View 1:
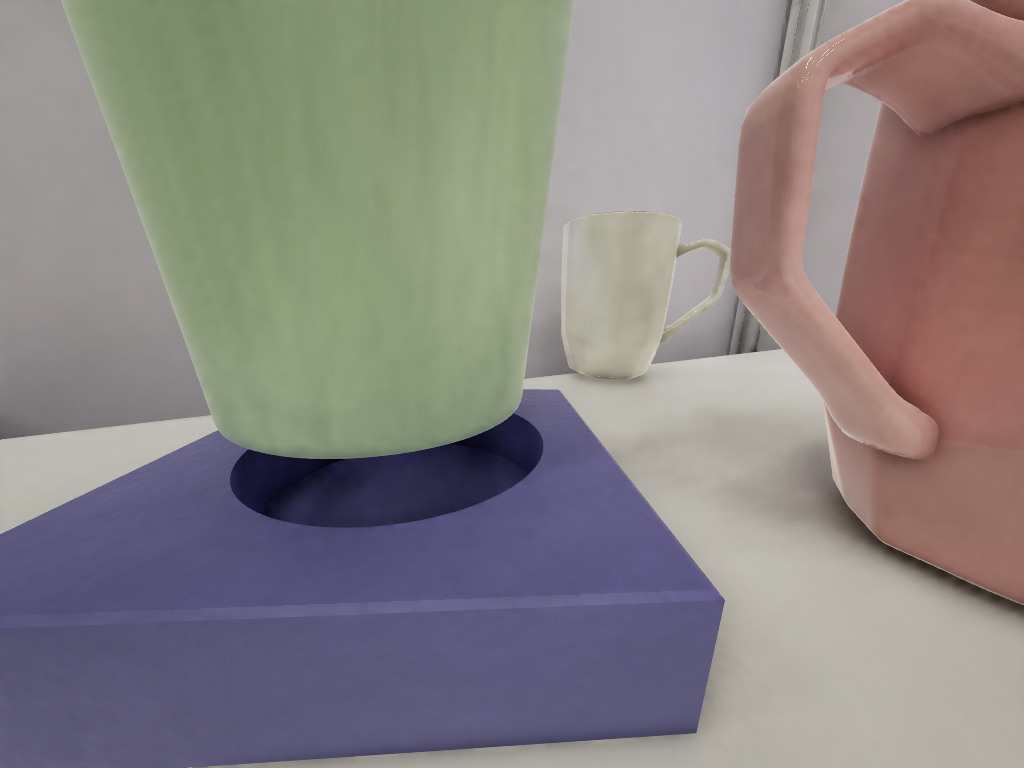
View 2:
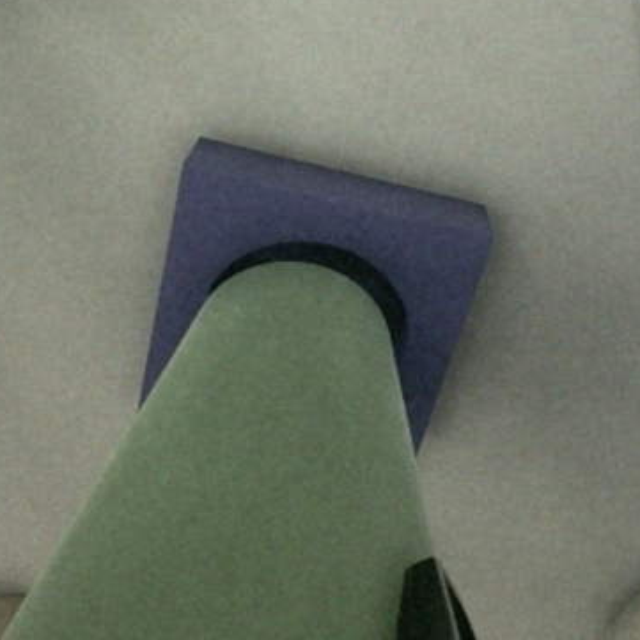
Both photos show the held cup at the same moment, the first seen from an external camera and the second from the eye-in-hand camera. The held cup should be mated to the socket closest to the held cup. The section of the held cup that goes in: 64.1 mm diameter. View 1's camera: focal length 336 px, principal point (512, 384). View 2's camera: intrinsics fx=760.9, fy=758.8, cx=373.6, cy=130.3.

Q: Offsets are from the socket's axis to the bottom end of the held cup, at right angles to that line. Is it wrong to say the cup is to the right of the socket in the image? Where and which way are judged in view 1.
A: Yes

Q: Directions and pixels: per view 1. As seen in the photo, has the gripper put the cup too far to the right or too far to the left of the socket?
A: It has put it too far to the left.

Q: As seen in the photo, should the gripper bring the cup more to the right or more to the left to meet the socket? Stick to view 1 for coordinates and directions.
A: It should bring it more to the right.

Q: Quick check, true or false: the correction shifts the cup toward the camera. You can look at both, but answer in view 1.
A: False

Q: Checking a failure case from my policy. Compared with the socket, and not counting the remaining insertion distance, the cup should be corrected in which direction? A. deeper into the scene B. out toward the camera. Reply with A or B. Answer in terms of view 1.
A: A
